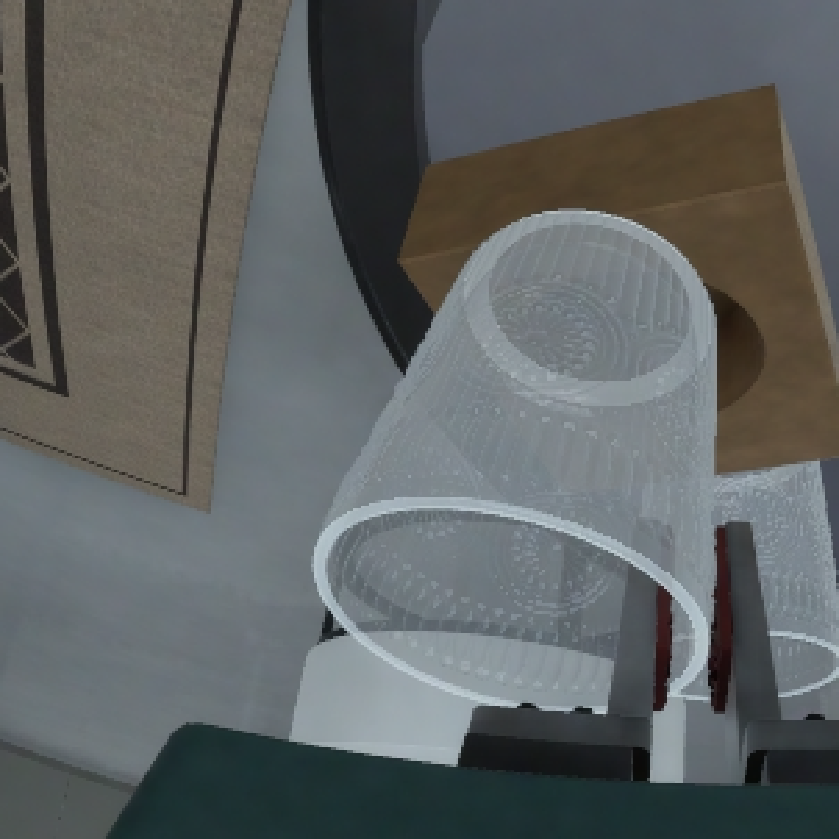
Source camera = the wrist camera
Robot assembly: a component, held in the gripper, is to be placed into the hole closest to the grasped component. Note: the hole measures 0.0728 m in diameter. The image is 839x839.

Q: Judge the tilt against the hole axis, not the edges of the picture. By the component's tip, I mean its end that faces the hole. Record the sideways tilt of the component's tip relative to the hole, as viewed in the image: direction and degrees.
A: Right, 5.7°
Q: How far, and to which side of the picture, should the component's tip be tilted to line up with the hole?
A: 5.7° to the left
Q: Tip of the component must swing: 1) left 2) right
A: 1
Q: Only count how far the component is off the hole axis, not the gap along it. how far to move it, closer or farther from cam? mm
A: farther, 25.9 mm
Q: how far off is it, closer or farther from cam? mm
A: closer, 25.9 mm
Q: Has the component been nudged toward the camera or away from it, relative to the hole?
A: Toward it
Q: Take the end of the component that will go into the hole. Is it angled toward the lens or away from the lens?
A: Away from the lens
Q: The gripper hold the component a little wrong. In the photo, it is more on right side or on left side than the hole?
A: Left side
